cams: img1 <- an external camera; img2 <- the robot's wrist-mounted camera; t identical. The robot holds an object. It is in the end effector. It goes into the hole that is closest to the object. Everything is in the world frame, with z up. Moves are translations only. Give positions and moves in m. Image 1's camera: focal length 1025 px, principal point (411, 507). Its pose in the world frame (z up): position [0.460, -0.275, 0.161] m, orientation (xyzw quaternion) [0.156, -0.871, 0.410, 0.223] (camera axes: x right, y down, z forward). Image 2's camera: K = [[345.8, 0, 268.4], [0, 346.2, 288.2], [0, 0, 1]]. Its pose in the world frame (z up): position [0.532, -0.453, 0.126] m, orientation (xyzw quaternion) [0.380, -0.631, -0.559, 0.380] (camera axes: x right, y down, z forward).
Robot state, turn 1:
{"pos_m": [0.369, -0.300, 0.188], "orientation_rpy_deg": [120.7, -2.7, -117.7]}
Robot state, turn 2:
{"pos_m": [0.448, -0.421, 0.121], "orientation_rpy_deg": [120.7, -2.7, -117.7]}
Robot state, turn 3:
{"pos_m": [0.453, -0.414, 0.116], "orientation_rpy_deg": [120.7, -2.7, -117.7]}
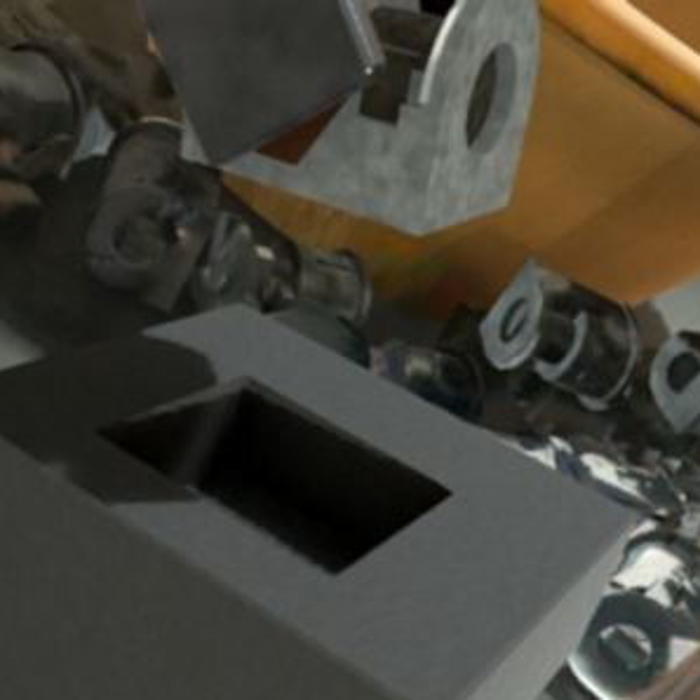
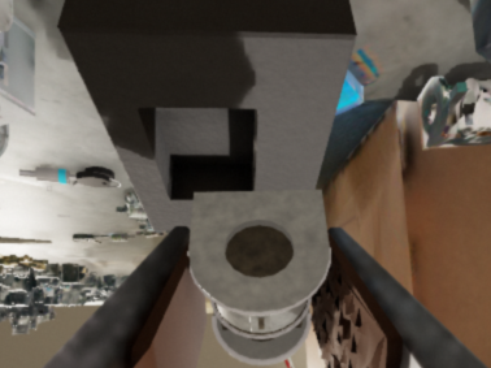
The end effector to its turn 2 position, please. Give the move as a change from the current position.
[-0.005, -0.007, 0.005]
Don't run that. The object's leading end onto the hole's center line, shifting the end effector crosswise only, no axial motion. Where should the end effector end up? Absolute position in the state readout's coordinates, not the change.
[0.453, -0.396, 0.118]
